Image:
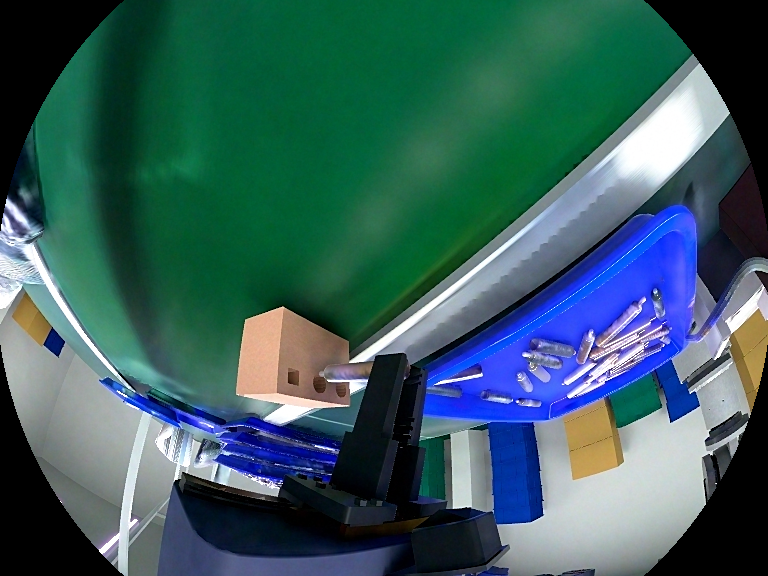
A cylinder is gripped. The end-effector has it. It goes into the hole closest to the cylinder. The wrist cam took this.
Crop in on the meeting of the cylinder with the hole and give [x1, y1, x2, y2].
[290, 310, 390, 410]
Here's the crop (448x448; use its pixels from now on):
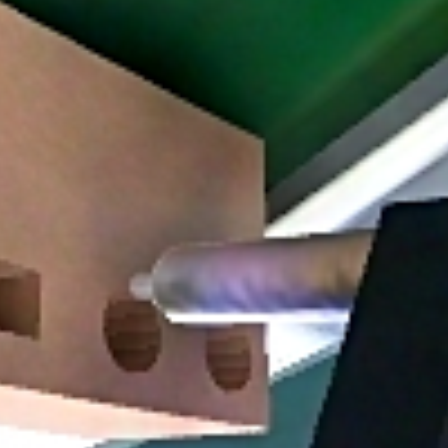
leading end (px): [137, 286]
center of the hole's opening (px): [133, 330]
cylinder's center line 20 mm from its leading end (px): [229, 282]
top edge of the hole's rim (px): [126, 285]
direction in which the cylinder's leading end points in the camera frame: [-0.77, 0.25, 0.59]
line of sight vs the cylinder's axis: 37.0°

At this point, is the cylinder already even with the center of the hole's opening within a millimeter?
yes
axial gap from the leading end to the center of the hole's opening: 0.5 mm
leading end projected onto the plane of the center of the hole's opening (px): [134, 286]

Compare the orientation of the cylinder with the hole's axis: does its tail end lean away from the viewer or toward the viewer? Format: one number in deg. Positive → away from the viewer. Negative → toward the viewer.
-14.8

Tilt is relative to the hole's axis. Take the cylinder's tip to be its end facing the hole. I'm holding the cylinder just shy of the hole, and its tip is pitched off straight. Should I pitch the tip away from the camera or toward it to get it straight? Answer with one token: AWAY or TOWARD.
TOWARD

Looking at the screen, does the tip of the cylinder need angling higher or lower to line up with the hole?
Lower

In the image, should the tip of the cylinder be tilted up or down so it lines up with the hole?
down

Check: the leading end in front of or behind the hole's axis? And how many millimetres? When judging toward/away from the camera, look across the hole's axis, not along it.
1.9 mm behind

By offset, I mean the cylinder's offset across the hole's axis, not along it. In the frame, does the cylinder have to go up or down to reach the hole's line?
It has to go down in the frame.

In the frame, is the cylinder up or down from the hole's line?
It's up from the line in the frame.
